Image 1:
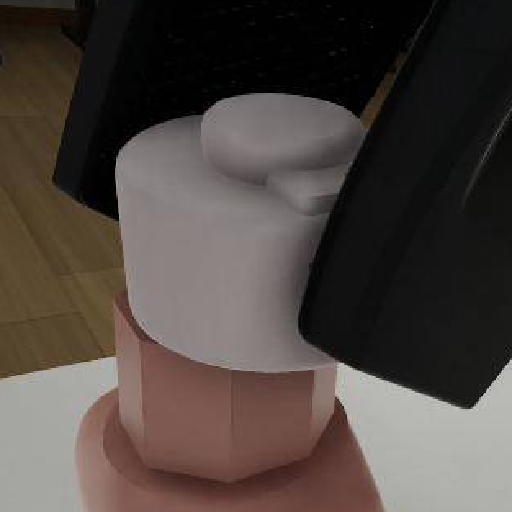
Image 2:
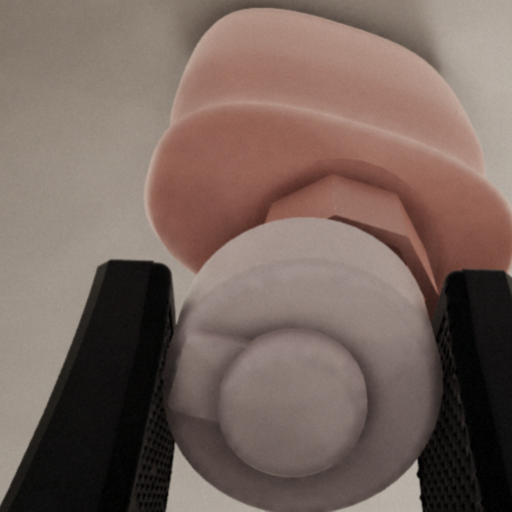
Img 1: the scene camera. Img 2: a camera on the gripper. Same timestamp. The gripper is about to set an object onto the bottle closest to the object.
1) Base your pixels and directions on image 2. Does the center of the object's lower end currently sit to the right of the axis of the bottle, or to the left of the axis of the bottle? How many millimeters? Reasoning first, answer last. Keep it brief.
Leading end at [305, 330], bottle at [343, 306]
Gap along the axis ≈ 1.0 mm
Pushed straight on, it lands at [305, 326]
Its miss has a component of 38.9 px left
Scale that way ≈ 9.63 px/mm
Offset = 38.9 / 9.63 = 4.0 mm
Final answer: 4.0 mm left
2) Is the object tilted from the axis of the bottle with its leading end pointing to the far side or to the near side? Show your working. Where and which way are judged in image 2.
Leading end at [305, 330]
10 mm back along its center line: [304, 374]
If it were straight, that would be at [305, 379]
The difference has a component of 5.1 px to the near side
At about 9.45 px/mm, that's 5.1 / 9.45 = 0.5 mm
Its back end leans asin(0.5 / 10) = 3° that way, so its leading end points to the far side
Final answer: Far side
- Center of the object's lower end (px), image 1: [280, 299]
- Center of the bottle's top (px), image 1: [231, 299]
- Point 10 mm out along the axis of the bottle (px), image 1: [233, 202]
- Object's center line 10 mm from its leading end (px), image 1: [280, 202]
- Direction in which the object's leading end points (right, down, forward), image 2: [-0.08, -0.27, 0.96]
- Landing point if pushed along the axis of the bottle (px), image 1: [279, 308]
